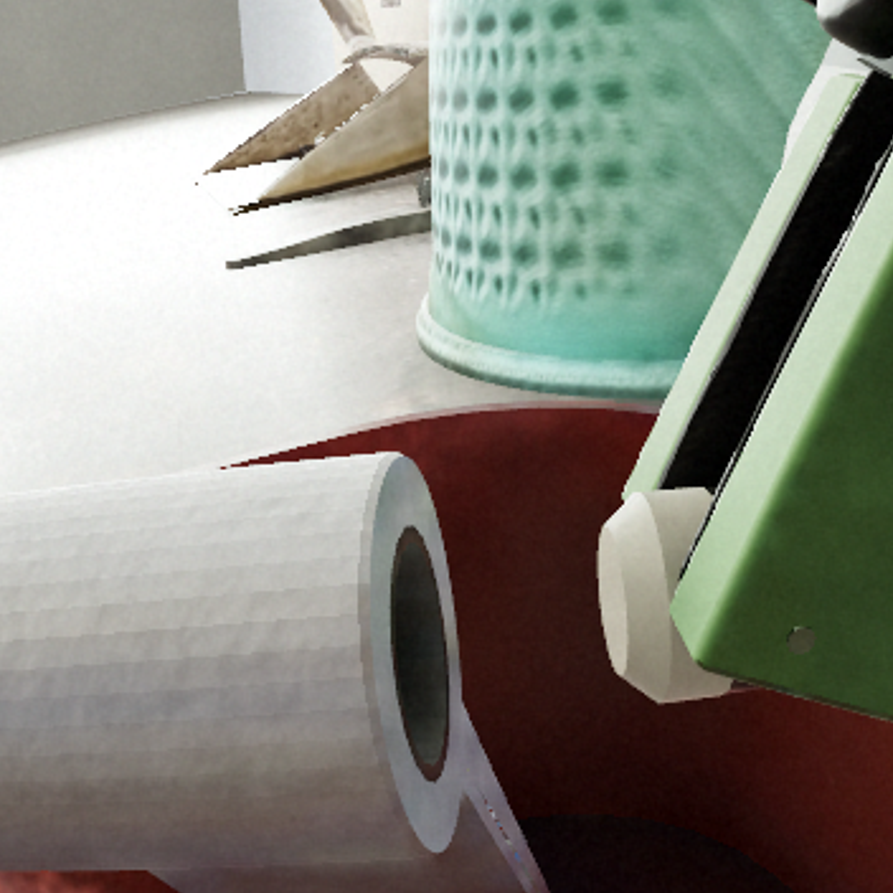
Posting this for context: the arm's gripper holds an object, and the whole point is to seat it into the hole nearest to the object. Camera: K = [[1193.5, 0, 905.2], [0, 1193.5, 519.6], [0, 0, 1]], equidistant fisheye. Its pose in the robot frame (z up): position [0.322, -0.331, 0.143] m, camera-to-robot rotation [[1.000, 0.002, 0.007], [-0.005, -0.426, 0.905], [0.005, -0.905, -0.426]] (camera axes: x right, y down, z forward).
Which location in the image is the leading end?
x=611, y=601
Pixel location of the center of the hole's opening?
x=422, y=654
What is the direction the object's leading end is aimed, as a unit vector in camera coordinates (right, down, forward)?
[-0.91, 0.08, -0.41]
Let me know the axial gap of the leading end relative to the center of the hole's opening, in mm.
13.1
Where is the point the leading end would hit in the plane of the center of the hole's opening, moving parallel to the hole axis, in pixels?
x=420, y=617
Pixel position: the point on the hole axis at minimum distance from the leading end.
x=614, y=637
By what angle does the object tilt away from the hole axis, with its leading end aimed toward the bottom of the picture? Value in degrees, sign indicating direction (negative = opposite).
0.9
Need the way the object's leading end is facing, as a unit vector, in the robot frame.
[-0.91, -0.40, 0.10]
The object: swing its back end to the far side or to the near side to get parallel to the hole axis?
near side
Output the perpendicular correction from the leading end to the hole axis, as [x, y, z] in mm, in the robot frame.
[0.3, -1.5, -1.9]
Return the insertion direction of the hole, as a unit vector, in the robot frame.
[-0.98, -0.20, 0.00]
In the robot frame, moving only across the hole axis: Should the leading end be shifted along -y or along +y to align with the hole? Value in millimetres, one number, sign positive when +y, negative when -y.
-1.5
